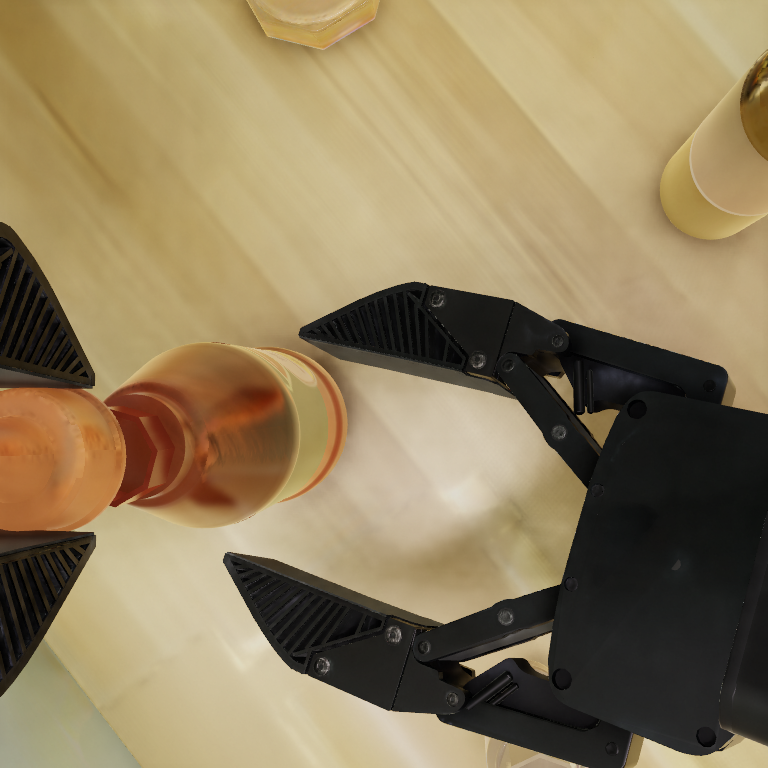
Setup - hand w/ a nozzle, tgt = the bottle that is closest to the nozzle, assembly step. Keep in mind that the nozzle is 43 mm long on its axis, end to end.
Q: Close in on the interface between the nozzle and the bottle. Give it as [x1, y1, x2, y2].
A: [0, 330, 260, 590]
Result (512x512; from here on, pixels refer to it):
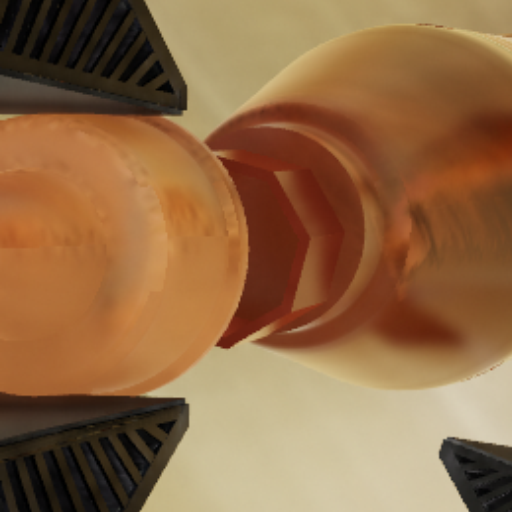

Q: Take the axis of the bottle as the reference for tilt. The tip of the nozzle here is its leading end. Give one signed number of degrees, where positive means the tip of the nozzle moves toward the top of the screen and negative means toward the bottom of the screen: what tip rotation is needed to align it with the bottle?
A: 4

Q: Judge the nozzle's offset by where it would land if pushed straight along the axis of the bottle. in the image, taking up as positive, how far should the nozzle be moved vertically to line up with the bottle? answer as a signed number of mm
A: -1.9 mm

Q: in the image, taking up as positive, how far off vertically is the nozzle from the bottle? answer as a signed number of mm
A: +1.9 mm
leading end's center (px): [110, 252]
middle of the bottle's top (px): [214, 250]
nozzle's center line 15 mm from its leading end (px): [41, 253]
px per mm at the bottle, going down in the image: 7.9
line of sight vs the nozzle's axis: 26 degrees
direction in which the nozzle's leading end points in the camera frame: [0.12, 0.07, 0.99]
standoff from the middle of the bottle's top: 28.9 mm
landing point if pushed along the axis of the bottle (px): [212, 235]
